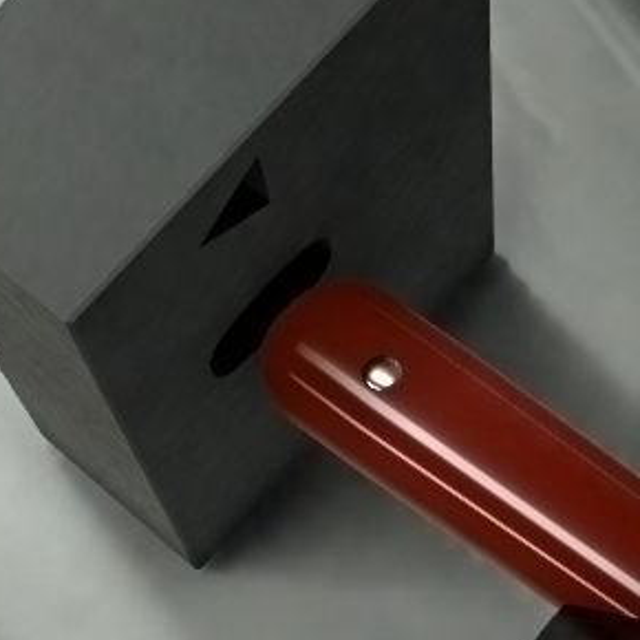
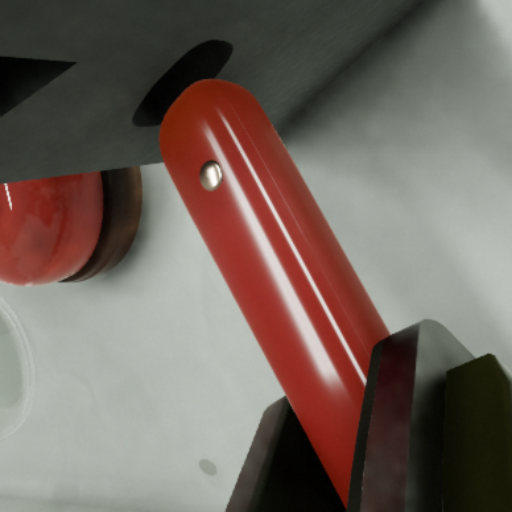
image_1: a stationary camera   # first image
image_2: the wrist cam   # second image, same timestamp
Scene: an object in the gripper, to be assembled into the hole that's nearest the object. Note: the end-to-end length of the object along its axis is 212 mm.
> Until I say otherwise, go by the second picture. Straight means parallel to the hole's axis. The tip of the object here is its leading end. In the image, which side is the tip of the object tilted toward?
Right

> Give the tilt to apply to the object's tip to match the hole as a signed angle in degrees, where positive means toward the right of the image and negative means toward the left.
-4.6°

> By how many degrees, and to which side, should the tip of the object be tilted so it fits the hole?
4.6° to the left

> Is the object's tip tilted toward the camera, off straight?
No.

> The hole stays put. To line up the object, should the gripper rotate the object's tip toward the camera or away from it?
Rotate the tip 8.3° toward the camera.
